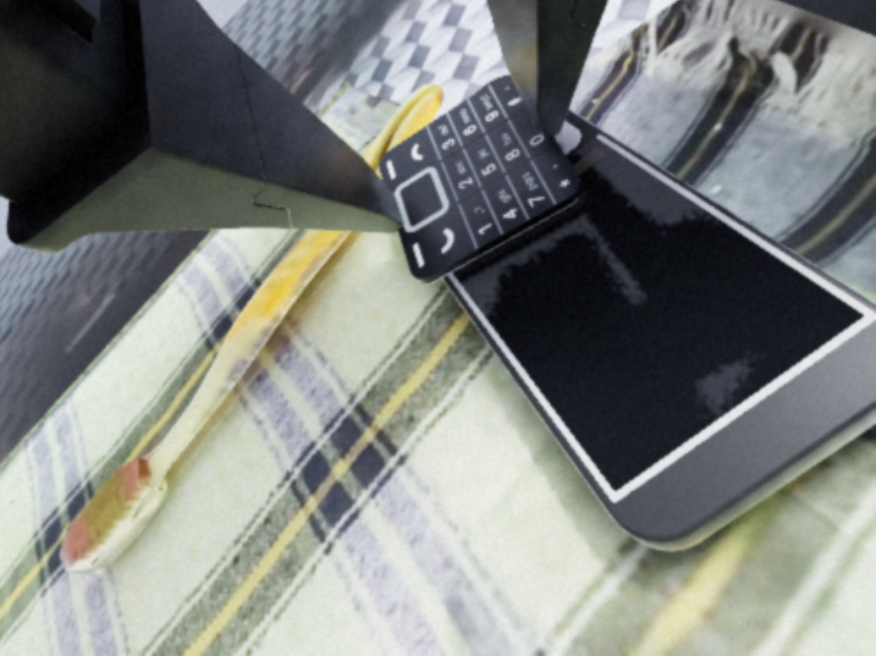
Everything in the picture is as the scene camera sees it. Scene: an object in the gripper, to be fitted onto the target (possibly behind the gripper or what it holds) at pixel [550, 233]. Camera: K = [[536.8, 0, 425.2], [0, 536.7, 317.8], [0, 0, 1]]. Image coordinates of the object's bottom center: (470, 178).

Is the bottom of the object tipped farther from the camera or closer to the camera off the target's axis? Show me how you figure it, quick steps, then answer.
Bottom at (470, 178)
10 mm back along its center line: (452, 151)
If it were straight, that would be at (451, 149)
The difference has a component of 2.1 px closer to the camera
At about 2.58 px/mm, that's 2.1 / 2.58 = 0.8 mm
Its upper end leans asin(0.8 / 10) = 5° that way, so its bottom points farther from the camera
Final answer: farther

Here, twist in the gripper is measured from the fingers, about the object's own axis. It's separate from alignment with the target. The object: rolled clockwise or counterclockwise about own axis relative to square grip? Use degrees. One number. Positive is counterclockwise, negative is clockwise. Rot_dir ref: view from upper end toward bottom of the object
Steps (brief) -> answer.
Across its bottom, its midline runs from (399, 221) to (548, 130)
Square in the fingers, that would run from (399, 222) to (548, 129)
So it's rolled about 1° clockwise
Final answer: -1

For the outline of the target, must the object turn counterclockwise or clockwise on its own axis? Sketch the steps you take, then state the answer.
Across its bottom, its midline runs from (399, 221) to (548, 130)
Matched to the target, that would run from (405, 234) to (538, 119)
So it's rolled about 14° clockwise
Final answer: counterclockwise

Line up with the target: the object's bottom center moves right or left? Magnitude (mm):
right, 8.4 mm

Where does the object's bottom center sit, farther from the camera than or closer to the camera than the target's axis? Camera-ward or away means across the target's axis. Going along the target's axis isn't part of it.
farther

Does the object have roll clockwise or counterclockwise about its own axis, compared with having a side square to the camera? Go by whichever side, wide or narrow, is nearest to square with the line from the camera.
clockwise
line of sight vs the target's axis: 42°
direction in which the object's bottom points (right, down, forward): [0.48, 0.41, 0.78]
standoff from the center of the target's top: 2.9 mm
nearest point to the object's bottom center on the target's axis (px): (545, 224)
